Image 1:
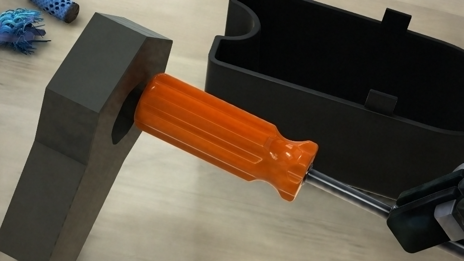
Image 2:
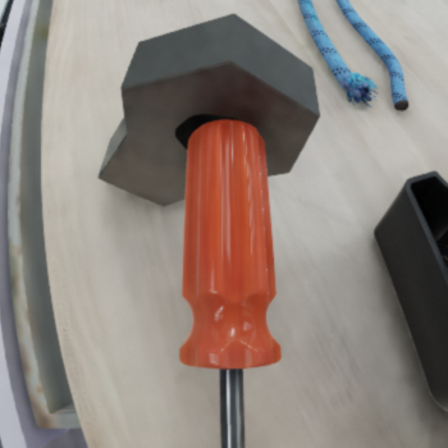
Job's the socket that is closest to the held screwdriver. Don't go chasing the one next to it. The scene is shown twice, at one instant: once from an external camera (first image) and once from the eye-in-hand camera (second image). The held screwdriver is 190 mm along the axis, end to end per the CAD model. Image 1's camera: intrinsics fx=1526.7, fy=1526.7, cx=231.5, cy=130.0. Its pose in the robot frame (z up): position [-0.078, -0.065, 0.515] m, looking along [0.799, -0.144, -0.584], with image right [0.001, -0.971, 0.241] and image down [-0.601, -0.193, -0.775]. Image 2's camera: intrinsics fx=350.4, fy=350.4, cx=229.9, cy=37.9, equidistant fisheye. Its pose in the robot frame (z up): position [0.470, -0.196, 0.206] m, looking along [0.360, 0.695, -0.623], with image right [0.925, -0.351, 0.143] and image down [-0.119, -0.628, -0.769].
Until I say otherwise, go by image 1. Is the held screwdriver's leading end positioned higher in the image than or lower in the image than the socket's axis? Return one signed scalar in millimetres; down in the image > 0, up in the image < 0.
-10.0
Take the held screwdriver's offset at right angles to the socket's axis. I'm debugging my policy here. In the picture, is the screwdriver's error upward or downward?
Upward
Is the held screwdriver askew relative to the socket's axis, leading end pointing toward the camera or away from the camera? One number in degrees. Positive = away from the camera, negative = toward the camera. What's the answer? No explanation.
-6
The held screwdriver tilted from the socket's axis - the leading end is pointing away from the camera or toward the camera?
toward
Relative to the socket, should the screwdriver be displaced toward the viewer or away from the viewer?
Away from the viewer
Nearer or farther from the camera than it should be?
nearer
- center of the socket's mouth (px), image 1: [128, 113]
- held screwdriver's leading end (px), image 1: [143, 97]
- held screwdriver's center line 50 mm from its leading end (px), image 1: [238, 142]
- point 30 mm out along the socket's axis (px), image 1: [183, 139]
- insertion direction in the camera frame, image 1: [-0.88, -0.42, 0.20]
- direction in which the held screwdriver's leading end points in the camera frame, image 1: [-0.90, -0.43, 0.09]
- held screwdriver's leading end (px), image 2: [226, 134]
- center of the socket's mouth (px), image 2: [214, 138]
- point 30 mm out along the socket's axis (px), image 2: [207, 202]
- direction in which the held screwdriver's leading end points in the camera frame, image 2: [-0.02, -0.68, 0.73]
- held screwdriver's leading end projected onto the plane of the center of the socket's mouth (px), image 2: [226, 126]
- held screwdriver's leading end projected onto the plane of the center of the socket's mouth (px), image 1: [136, 93]
